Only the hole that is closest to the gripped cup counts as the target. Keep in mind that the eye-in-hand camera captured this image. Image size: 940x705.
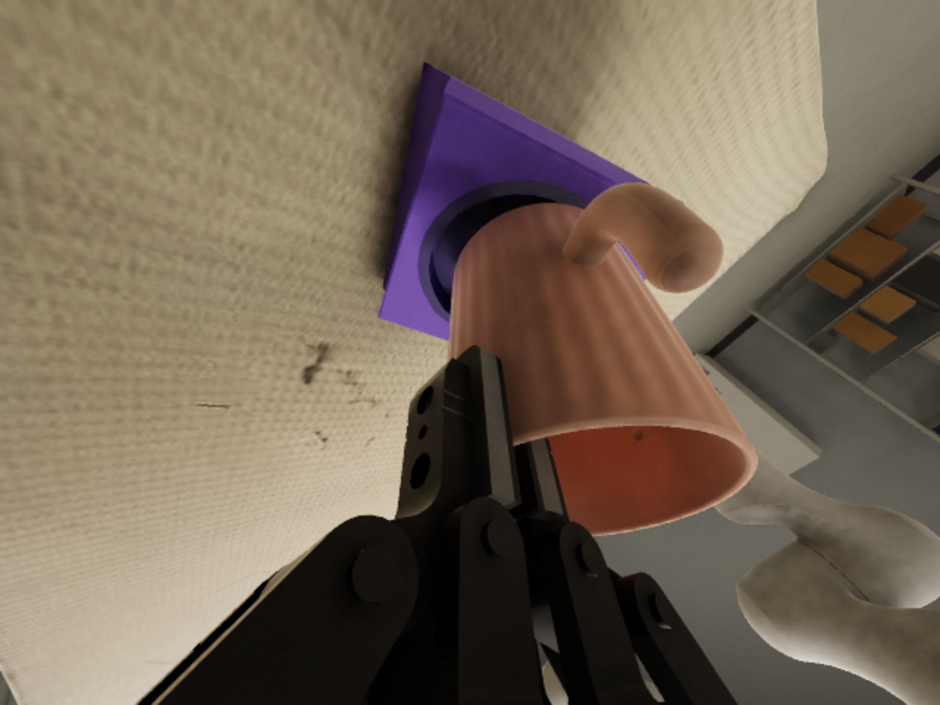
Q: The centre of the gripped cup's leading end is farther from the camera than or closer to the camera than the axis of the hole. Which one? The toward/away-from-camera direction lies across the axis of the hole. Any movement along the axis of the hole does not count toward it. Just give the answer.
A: Closer

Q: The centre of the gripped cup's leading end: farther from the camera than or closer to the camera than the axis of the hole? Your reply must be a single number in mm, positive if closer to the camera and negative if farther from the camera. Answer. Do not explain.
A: 1.4

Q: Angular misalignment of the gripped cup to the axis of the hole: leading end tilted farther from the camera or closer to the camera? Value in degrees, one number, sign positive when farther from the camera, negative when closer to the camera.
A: 1

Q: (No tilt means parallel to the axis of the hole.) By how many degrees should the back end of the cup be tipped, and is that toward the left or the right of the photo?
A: 5°, toward the left.

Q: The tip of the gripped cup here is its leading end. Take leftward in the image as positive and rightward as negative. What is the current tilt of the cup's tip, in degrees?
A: 5°
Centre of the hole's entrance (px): (512, 278)
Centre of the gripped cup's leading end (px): (534, 282)
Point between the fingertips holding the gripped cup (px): (477, 398)
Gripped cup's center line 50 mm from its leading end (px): (554, 364)
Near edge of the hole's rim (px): (504, 195)
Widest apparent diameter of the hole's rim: 172 px
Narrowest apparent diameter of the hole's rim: 140 px
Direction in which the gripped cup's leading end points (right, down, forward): [-0.02, -0.74, 0.68]
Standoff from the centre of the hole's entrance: 5.7 mm
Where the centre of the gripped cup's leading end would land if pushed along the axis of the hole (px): (533, 274)
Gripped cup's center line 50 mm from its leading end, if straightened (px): (542, 367)
